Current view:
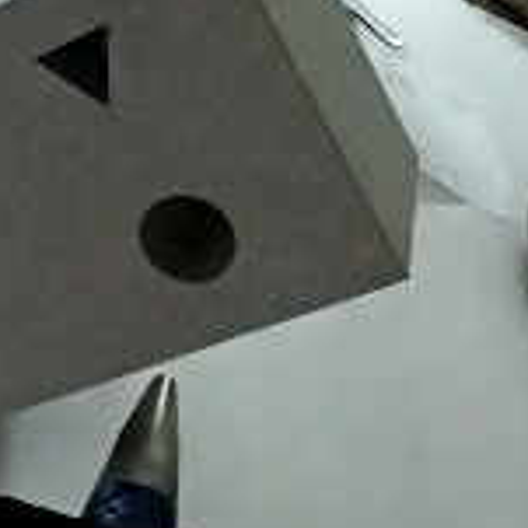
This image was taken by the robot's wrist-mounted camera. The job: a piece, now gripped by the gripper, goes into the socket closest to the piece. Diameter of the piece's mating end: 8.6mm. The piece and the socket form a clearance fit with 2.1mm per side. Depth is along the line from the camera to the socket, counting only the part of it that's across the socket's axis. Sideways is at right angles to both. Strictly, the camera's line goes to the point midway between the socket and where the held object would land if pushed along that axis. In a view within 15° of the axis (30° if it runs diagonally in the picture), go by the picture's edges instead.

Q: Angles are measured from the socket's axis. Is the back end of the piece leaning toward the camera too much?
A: No
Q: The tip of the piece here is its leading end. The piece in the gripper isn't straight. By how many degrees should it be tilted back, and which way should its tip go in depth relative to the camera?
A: 7°, tip away from the camera
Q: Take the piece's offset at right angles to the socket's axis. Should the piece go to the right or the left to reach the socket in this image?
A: The left
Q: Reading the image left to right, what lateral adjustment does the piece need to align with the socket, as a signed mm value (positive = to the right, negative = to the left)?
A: -4.1 mm
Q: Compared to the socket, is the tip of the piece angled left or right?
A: Left.
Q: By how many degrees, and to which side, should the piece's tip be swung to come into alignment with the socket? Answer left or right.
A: 7 degrees, right
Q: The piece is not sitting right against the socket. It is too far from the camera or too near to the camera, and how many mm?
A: Too near to the camera, by 6.6 mm.
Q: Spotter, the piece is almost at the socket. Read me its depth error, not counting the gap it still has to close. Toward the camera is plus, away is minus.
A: +6.6 mm
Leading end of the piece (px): (164, 383)
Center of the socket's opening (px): (187, 240)
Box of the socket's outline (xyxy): [139, 195, 236, 283]
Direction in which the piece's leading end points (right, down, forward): [0.15, -0.54, 0.82]
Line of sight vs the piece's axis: 49 degrees
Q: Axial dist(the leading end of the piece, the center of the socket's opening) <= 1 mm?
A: No
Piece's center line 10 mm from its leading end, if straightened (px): (134, 454)
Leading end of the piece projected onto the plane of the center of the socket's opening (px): (235, 213)
